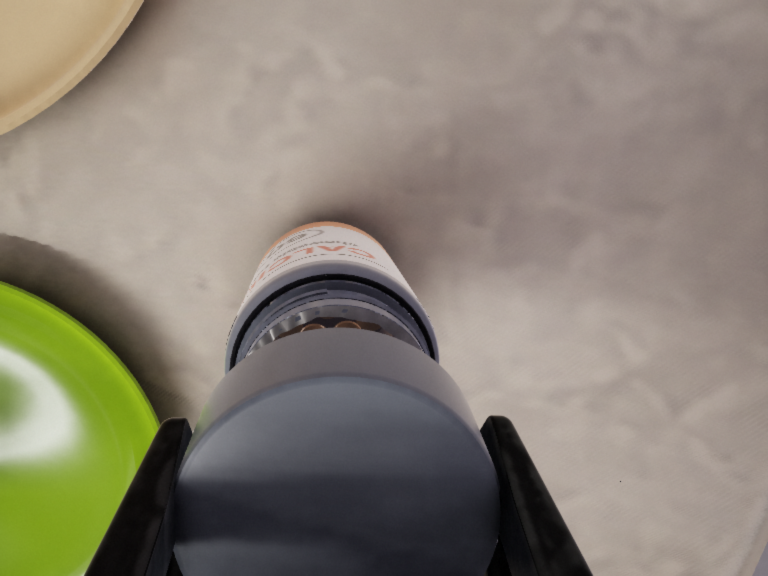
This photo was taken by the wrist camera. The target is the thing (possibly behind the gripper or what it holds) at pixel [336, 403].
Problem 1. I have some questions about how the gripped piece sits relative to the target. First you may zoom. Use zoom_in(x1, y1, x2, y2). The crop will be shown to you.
zoom_in(110, 166, 520, 576)
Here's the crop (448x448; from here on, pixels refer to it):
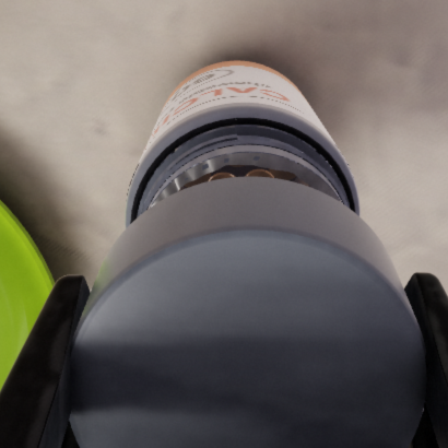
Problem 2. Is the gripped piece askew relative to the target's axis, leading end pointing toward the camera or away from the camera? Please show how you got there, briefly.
If it were straight, the gripped piece would be seen about 27° from end-on
It's seen about 31° from end-on
Its rear end leans 31 - 27 = 4° away from the camera, so its leading end points toward the camera
Answer: Toward
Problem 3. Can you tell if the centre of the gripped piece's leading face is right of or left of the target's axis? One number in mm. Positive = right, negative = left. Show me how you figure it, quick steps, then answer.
Leading end at (248, 323), target at (247, 259)
Gap along the axis ≈ 21.3 mm
Pushed straight on, it lands at (244, 269)
Its miss has a component of 3.8 px left
Scale that way ≈ 5.41 px/mm
Offset = 3.8 / 5.41 = 0.7 mm
Answer: -0.7
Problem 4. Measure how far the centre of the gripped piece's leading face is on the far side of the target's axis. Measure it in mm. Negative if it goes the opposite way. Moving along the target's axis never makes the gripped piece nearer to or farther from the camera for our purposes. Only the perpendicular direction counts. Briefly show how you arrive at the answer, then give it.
Leading end at (248, 323), target at (247, 259)
Gap along the axis ≈ 21.3 mm
Pushed straight on, it lands at (244, 269)
Its miss has a component of 10.1 px away from the camera
Scale that way ≈ 5.06 px/mm
Offset = 10.1 / 5.06 = 2.0 mm
Answer: +2.0
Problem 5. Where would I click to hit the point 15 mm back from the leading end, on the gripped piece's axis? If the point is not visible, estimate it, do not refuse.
(249, 382)
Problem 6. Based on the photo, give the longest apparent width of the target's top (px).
222 px
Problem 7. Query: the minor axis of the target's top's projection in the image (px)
206 px
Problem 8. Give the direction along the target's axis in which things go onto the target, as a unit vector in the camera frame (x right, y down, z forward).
[-0.10, -0.21, 0.97]
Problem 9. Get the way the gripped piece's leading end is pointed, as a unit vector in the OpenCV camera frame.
[-0.07, -0.29, 0.95]
